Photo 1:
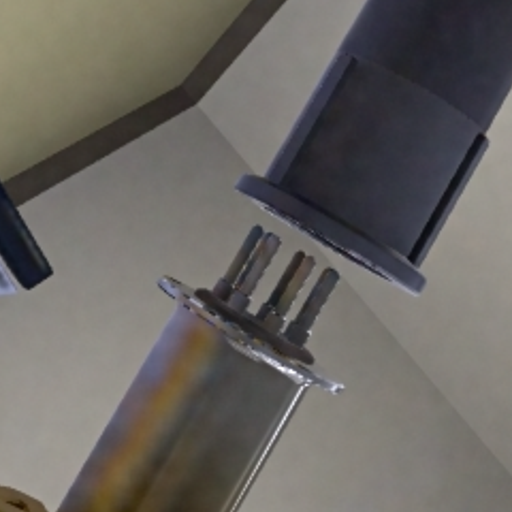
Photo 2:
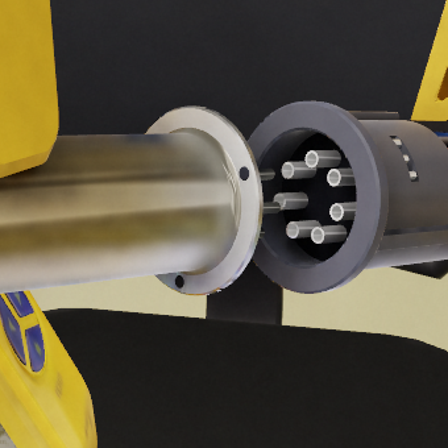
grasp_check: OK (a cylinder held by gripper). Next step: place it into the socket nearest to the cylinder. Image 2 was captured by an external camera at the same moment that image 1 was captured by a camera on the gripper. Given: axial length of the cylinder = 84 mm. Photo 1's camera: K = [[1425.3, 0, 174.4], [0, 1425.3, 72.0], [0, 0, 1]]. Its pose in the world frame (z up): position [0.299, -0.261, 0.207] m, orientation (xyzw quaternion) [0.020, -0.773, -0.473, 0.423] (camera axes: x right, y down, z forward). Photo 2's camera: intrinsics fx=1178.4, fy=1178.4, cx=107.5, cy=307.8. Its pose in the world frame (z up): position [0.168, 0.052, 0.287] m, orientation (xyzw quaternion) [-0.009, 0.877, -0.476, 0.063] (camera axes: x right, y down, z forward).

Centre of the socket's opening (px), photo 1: [325, 242]
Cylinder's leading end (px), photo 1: [299, 249]
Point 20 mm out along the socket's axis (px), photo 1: [253, 365]
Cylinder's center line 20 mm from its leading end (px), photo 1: [224, 377]
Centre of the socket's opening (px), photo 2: [301, 198]
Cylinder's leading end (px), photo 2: [250, 197]
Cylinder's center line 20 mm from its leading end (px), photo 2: [158, 204]
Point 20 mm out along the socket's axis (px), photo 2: [208, 204]
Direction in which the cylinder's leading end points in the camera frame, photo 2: [0.77, -0.11, 0.63]
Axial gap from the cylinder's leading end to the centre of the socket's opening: 2.9 mm
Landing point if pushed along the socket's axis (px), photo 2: [263, 196]
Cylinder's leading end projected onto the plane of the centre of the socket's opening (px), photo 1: [310, 230]

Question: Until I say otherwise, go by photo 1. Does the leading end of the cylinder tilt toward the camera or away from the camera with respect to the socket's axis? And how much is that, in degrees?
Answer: 1° toward

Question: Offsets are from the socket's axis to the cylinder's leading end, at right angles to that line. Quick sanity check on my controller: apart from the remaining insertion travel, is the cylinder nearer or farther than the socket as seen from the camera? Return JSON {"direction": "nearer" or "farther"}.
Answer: {"direction": "nearer"}

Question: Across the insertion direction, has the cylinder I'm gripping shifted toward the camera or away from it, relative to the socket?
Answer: It has shifted toward the camera.

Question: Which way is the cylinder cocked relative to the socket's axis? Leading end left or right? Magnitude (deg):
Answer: 0°

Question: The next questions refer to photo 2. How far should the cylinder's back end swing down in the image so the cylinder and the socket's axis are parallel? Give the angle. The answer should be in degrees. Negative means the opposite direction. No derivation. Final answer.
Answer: 0
